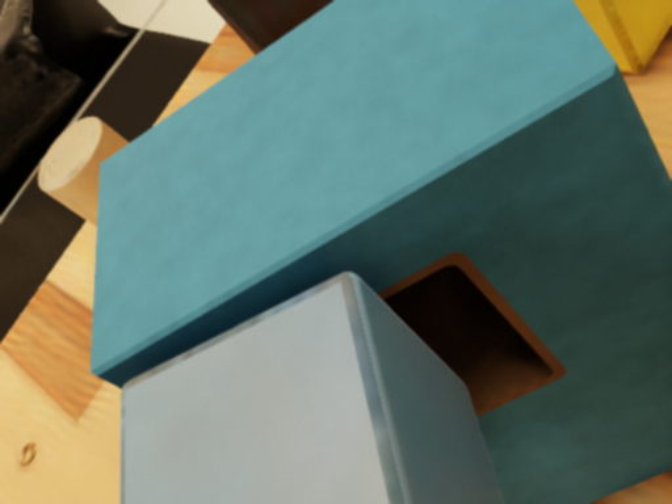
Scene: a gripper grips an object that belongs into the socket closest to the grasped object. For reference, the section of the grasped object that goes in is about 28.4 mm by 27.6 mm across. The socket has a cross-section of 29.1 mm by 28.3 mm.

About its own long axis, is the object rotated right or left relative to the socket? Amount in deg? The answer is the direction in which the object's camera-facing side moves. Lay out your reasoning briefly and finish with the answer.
Across its leading end, its midline runs from [201, 428] to [415, 328]
Matched to the socket, that would run from [205, 430] to [412, 325]
So it's rolled about 3° right
Answer: 3° right

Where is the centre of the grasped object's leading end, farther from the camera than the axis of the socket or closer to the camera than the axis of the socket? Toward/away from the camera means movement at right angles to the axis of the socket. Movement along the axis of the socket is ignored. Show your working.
Leading end at [303, 380], socket at [405, 376]
Gap along the axis ≈ 3.2 mm
Pushed straight in, it lands at [299, 356]
Its miss has a component of 42.5 px closer to the camera
Scale that way ≈ 4.83 px/mm
Offset = 42.5 / 4.83 = 8.8 mm
Answer: Closer

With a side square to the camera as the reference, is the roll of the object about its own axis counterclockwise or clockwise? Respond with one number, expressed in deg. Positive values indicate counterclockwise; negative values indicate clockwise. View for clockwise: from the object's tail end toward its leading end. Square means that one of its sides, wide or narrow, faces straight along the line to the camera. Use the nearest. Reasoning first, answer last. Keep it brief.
Across its leading end, its midline runs from [201, 428] to [415, 328]
Square to the camera, that would run from [176, 402] to [428, 359]
So it's rolled about 27° counterclockwise
Answer: 27

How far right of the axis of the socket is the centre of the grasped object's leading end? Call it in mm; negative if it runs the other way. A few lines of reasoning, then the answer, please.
Leading end at [303, 380], socket at [405, 376]
Gap along the axis ≈ 3.2 mm
Pushed straight in, it lands at [299, 356]
Its miss has a component of 98.6 px left
Scale that way ≈ 8.67 px/mm
Offset = 98.6 / 8.67 = 11.4 mm
Answer: -11.4

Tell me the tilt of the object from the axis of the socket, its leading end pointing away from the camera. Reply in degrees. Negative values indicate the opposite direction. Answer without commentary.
-1

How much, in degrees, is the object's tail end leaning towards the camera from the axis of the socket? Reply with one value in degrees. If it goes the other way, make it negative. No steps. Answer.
-1
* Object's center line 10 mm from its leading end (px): [317, 464]
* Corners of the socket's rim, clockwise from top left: [235, 379], [454, 261], [556, 373], [368, 461]
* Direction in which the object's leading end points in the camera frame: [-0.16, -0.74, 0.65]
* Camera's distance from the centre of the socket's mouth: 9.7 cm
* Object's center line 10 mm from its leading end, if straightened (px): [317, 463]
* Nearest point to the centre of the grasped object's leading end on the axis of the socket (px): [411, 399]
